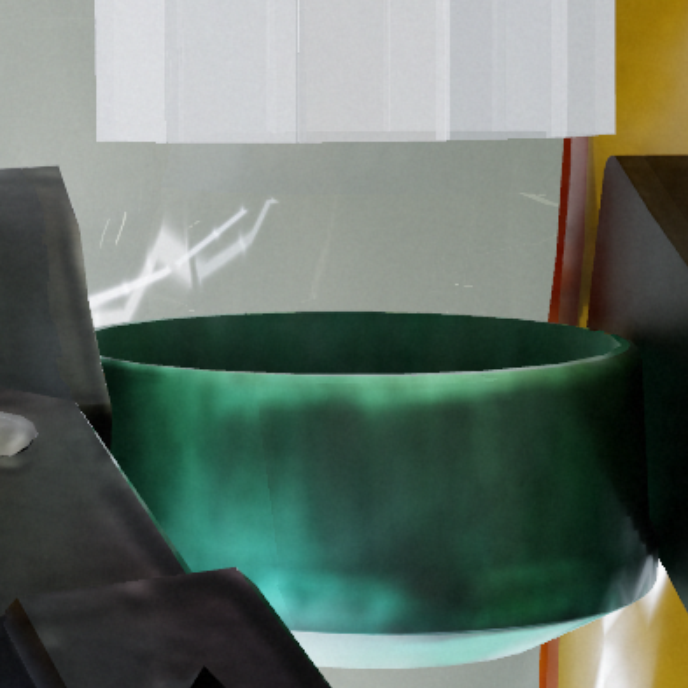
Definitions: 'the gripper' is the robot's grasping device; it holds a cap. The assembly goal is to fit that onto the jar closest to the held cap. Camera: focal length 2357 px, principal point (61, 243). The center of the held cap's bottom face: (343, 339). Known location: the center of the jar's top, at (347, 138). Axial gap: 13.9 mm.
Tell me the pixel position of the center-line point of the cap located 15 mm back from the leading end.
(344, 552)
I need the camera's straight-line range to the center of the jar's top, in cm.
16.6 cm
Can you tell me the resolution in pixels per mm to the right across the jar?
14.4
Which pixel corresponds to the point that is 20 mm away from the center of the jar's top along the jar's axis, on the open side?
(352, 423)
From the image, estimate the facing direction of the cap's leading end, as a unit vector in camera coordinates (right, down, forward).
[-0.01, -1.00, -0.07]
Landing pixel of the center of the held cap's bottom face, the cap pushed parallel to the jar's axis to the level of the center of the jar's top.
(340, 139)
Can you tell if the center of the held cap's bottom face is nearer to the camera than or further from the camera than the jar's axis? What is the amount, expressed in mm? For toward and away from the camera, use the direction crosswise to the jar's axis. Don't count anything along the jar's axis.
Can't tell exactly from this view: probably between 20.0 mm nearer and 2.0 mm further. I'd look again from closer, or from another side.
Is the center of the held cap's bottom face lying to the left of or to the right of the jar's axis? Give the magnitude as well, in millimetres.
Left, 0.5 mm
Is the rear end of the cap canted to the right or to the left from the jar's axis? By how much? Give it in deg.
Left, 0.8°
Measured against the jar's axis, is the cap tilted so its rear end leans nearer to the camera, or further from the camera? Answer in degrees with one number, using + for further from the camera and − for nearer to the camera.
0.4
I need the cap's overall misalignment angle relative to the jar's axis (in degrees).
0.9°
